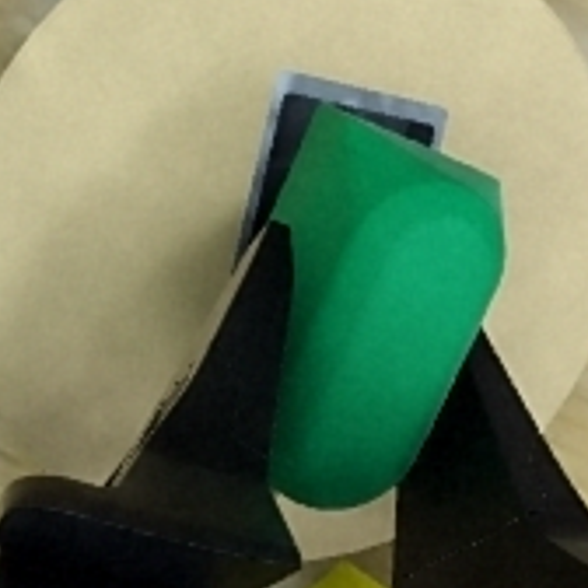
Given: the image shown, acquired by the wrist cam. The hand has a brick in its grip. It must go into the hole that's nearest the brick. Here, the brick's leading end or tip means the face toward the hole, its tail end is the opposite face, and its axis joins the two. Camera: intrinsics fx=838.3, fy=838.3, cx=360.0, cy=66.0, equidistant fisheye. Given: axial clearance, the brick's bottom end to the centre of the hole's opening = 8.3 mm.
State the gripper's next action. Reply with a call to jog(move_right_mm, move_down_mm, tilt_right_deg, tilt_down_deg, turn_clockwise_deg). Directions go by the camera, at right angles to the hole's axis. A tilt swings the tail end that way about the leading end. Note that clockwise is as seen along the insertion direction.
jog(2.2, -1.0, 2, -2, -10)
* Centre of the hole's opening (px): [325, 265]
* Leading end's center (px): [326, 283]
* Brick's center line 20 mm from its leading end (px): [356, 320]
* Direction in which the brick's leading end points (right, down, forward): [-0.29, -0.09, 0.95]
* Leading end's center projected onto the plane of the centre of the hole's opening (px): [315, 271]
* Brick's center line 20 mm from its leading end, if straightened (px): [359, 317]
